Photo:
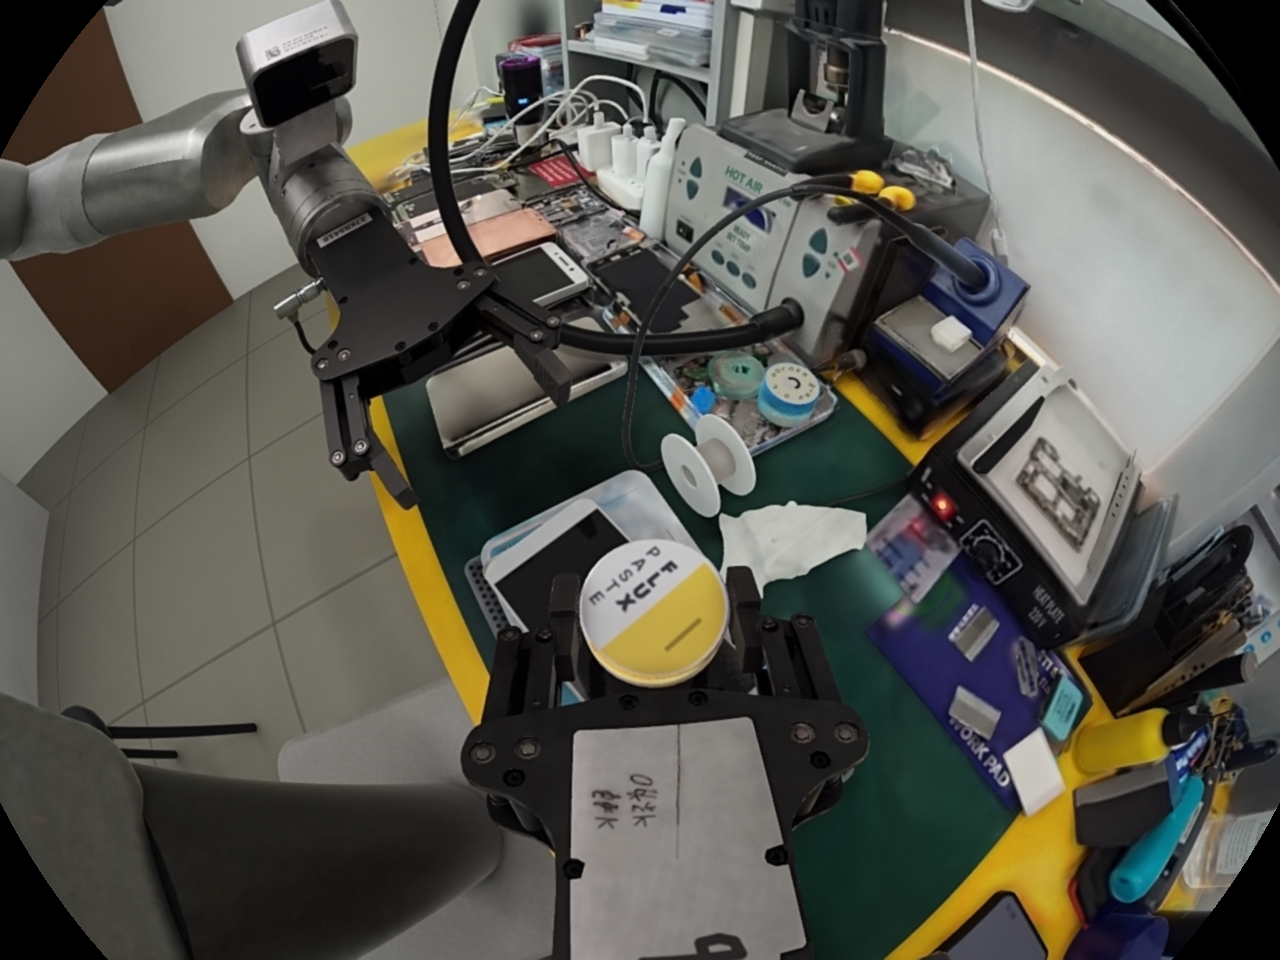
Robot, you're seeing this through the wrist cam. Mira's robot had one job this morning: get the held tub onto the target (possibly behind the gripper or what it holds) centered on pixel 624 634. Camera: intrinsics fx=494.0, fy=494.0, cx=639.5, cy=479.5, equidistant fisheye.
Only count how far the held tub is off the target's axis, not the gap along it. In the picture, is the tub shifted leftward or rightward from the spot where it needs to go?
It's shifted rightward.

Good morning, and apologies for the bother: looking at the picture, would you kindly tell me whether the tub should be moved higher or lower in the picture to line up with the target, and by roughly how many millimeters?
Higher, by 5.9 mm

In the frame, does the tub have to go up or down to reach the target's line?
It has to go up in the frame.

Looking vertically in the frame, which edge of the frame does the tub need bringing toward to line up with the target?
The top edge
